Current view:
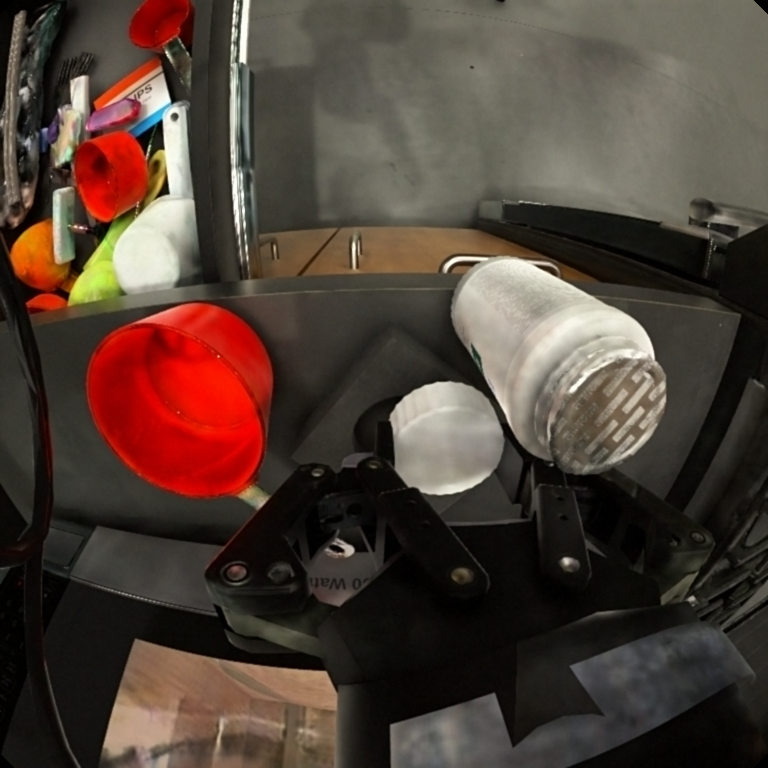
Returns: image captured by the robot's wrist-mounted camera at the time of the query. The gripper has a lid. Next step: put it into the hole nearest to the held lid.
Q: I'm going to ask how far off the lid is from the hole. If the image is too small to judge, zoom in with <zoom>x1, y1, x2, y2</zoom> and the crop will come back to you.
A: <zoom>330, 240, 600, 510</zoom>
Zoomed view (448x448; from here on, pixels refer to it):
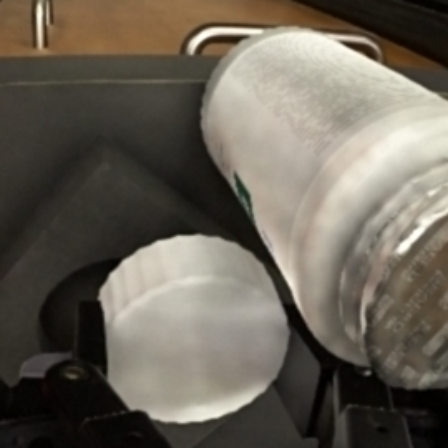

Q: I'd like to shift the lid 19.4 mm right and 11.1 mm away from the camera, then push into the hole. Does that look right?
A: No. That move goes the wrong way. Move the lid 19.4 mm left and 11.1 mm away from the camera. Then guide it straight in.
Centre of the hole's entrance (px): [121, 330]
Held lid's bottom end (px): [185, 313]
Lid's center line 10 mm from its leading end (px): [191, 336]
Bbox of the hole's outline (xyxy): [36, 258, 205, 391]
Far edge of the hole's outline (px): [136, 389]
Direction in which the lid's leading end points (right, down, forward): [-0.02, -0.50, 0.86]
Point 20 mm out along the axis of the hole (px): [127, 373]
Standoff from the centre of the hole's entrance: 12.8 mm
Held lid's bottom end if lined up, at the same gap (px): [125, 357]
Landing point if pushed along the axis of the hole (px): [178, 288]
